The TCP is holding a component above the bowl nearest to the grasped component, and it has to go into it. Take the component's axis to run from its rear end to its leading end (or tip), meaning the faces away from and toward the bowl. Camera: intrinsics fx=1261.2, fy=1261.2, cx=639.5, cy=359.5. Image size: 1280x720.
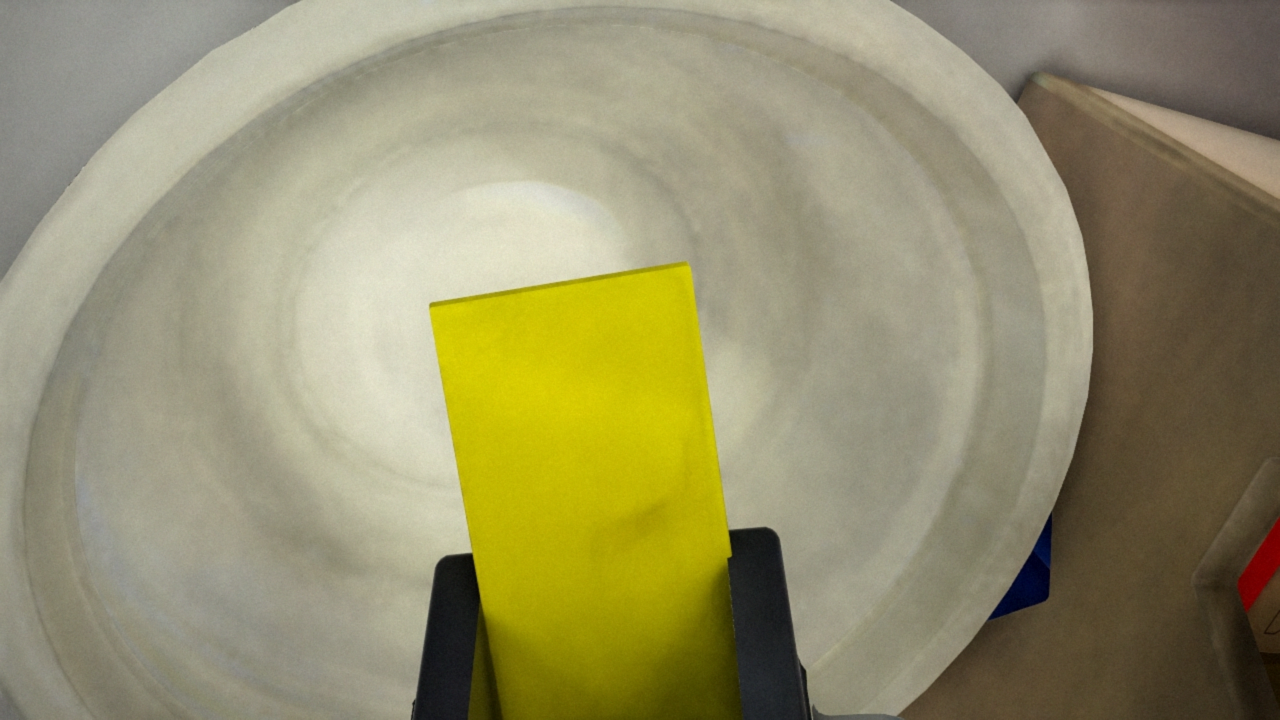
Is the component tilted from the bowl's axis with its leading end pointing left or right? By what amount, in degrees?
6 deg right
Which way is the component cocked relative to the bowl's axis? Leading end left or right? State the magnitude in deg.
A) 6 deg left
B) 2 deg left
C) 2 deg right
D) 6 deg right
D
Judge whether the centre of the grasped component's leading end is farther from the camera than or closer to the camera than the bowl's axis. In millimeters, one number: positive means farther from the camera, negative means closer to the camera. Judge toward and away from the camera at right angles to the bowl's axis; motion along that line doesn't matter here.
-12.3
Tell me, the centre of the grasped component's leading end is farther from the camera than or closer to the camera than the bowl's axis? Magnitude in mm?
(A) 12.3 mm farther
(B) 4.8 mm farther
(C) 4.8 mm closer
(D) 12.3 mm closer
D
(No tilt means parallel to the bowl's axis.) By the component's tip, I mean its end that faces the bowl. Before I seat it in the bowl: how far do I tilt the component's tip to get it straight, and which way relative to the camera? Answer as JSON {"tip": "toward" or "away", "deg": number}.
{"tip": "toward", "deg": 4}
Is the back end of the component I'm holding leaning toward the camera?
Yes.
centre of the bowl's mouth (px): [583, 516]
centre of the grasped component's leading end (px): [590, 496]
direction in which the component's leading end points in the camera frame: [-0.16, -0.49, 0.86]
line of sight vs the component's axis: 36 deg
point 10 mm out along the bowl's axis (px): [603, 562]
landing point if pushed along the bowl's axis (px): [568, 444]
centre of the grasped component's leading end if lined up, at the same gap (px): [605, 569]
